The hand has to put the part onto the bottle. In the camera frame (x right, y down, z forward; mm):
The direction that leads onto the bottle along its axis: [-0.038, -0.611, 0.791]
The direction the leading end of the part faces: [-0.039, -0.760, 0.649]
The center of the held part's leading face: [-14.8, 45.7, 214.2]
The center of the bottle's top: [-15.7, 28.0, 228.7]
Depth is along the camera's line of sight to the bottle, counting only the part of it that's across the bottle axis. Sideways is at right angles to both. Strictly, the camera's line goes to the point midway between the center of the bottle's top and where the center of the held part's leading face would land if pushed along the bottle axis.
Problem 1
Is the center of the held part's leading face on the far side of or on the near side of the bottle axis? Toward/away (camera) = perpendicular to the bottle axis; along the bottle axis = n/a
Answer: far side
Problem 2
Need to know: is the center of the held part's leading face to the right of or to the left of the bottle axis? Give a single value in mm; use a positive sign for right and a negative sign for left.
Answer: 0
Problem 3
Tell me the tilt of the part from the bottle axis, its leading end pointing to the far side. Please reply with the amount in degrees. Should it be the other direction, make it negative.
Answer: -12
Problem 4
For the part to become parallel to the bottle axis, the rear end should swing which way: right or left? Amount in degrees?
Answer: left, 1 deg
